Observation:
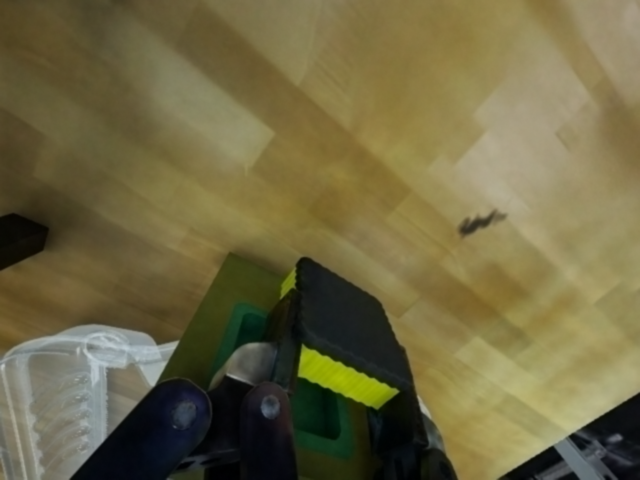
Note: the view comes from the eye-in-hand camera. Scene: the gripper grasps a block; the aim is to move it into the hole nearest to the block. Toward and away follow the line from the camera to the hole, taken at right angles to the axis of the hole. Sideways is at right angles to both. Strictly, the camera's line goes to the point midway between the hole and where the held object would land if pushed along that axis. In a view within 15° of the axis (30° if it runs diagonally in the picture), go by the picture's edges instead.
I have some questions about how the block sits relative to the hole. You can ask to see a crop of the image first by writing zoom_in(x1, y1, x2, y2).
zoom_in(140, 160, 460, 480)
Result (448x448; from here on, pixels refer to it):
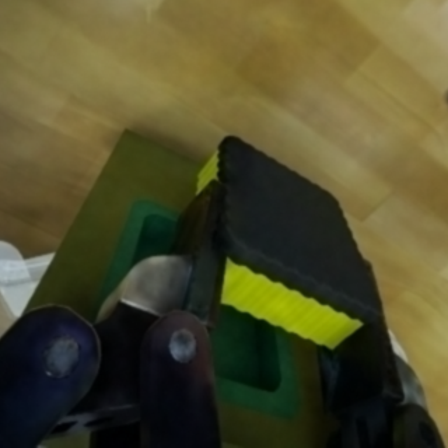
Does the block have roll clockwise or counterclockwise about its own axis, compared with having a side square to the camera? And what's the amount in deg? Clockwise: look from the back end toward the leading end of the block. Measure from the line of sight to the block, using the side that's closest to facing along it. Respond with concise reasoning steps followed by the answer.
Across its leading end, its midline runs from [191, 217] to [319, 280]
Square to the camera, that would run from [206, 193] to [319, 315]
So it's rolled about 35° counterclockwise
=> 35° counterclockwise
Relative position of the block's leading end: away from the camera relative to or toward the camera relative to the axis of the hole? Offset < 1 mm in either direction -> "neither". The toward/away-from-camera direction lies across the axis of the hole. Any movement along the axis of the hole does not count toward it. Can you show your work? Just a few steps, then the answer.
Leading end at [259, 251], hole at [206, 290]
Gap along the axis ≈ 22.0 mm
Pushed straight in, it lands at [225, 295]
Its miss has a component of 9.1 px away from the camera
Scale that way ≈ 2.17 px/mm
Offset = 9.1 / 2.17 = 4.2 mm
=> Away
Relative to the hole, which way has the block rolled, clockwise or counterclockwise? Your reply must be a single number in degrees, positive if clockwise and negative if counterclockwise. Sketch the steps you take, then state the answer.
Across its leading end, its midline runs from [191, 217] to [319, 280]
Matched to the hole, that would run from [191, 216] to [319, 282]
So it's rolled about 1° counterclockwise
=> -1
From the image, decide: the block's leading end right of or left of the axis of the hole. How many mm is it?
6.2 mm right
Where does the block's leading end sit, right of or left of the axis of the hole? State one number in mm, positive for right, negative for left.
6.2
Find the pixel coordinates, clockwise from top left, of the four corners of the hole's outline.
[146, 209], [265, 258], [284, 396], [107, 342]
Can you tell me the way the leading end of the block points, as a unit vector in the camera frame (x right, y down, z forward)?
[-0.59, 0.74, 0.31]
